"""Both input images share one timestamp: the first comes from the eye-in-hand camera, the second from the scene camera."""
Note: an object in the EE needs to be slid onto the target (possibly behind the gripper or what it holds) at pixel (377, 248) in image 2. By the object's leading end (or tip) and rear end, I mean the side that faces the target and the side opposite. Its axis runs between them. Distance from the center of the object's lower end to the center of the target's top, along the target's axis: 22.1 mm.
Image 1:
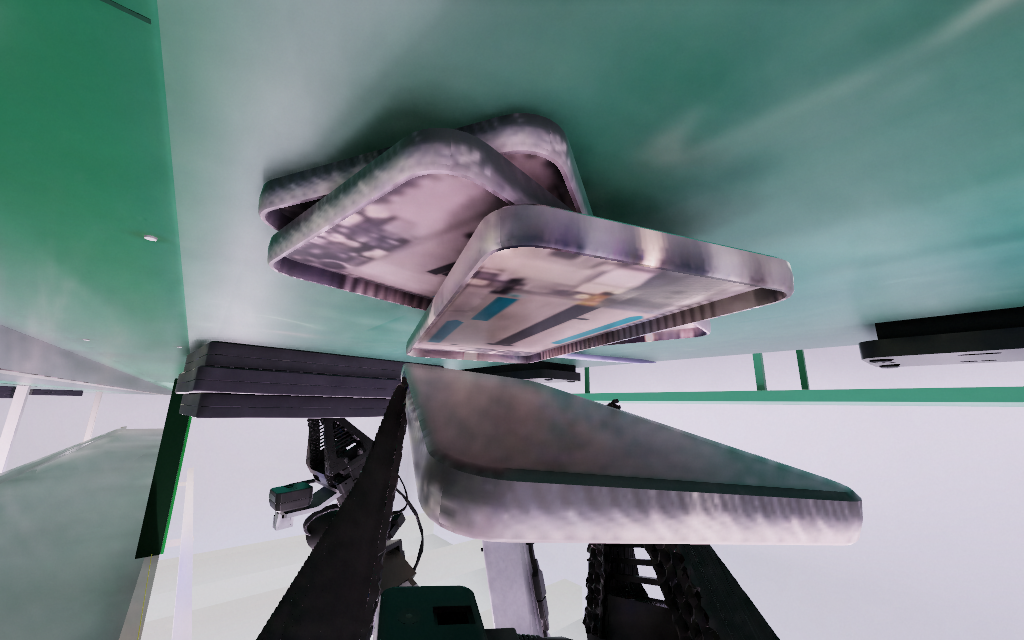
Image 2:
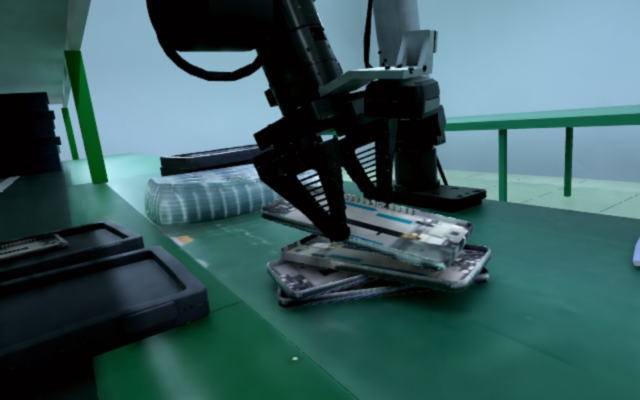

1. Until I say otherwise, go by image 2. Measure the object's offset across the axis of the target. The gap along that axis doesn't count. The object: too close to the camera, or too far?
Too far
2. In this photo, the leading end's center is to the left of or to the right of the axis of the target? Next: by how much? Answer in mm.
12 mm left
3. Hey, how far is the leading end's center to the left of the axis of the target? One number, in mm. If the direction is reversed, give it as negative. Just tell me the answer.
12
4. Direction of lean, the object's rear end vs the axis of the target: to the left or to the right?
Right
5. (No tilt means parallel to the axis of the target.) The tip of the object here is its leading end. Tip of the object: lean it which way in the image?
Right
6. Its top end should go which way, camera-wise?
Away from the camera.
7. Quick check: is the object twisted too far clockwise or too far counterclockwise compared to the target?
counterclockwise
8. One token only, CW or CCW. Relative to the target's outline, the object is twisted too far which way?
CCW
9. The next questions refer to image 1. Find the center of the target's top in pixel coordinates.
(521, 338)
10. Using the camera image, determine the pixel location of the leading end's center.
(518, 394)
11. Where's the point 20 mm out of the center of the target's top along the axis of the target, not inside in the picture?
(520, 389)
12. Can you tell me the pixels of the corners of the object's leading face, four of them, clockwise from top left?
(402, 361), (533, 380), (890, 497), (435, 467)
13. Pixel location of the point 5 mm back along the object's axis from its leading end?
(516, 408)
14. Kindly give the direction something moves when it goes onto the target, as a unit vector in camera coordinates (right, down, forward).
[0.02, -0.97, 0.23]
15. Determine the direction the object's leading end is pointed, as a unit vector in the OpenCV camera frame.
[0.16, -0.98, 0.09]
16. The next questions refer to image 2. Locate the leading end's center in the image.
(360, 224)
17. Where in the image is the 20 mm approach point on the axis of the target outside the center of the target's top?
(375, 226)
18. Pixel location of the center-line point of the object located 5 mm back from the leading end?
(361, 219)
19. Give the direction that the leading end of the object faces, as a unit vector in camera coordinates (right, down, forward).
[0.01, 0.93, 0.37]
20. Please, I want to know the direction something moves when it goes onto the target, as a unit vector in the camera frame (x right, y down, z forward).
[0.10, 0.97, 0.20]
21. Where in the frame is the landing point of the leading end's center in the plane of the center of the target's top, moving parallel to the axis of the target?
(362, 249)
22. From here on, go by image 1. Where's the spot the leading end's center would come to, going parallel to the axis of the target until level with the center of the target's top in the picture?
(519, 332)
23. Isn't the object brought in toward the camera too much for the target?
Yes
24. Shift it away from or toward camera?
Away
